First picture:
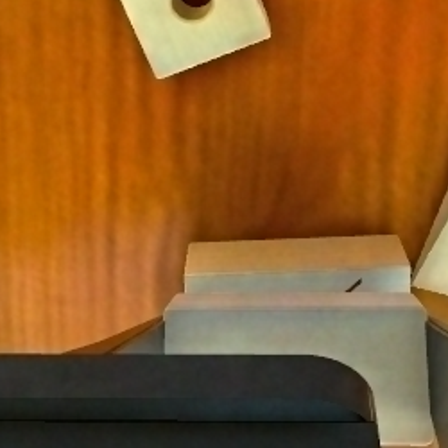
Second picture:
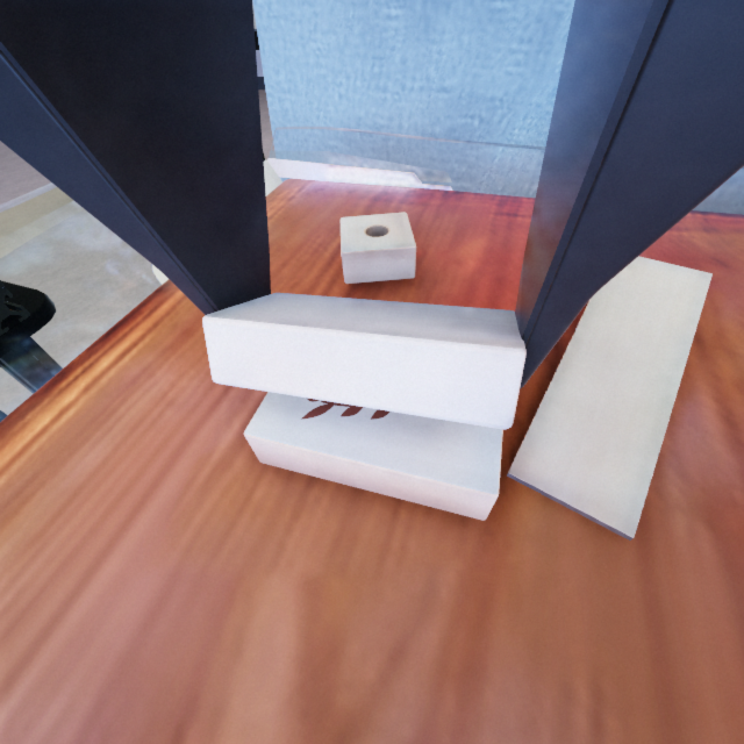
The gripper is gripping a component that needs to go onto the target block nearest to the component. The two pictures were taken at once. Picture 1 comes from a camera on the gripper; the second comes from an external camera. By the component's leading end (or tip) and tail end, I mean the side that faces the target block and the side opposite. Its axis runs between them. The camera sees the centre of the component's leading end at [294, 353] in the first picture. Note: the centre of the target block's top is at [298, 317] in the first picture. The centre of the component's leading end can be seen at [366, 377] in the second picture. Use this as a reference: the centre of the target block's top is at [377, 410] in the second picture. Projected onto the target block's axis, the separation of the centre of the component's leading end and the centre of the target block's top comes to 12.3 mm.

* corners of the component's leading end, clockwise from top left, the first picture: [174, 291], [414, 291], [421, 417], [171, 417]
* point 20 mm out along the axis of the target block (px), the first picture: [305, 377]
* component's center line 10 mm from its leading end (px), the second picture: [366, 335]
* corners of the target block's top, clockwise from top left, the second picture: [291, 349], [507, 388], [500, 498], [239, 434]
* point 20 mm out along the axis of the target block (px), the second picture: [373, 355]
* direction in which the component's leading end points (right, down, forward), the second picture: [-0.01, 0.92, 0.38]
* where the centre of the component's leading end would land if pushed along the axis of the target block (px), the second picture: [369, 409]
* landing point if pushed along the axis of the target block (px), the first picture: [291, 318]

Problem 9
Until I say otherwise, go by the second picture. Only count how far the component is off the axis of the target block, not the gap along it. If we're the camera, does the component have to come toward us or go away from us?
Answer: toward us

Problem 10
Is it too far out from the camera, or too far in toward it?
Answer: Too far out from the camera, 0.7 mm.

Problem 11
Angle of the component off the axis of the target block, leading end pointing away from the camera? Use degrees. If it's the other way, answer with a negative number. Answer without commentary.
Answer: -26

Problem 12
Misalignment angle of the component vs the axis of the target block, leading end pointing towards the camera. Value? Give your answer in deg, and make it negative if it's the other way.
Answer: 26

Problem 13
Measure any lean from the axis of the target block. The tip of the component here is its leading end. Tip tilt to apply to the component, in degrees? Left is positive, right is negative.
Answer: -5°

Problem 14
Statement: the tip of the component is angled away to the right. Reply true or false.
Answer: false

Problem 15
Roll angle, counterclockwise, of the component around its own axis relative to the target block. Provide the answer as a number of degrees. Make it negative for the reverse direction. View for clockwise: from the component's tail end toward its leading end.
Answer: -1

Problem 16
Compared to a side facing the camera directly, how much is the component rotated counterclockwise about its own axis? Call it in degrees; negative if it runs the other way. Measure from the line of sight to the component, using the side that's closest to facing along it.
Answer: -18

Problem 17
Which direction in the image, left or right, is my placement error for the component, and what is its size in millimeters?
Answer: Left, 1.9 mm

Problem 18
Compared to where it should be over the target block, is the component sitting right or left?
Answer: left

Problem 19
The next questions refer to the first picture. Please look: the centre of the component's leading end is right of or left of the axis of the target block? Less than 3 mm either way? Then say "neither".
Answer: neither
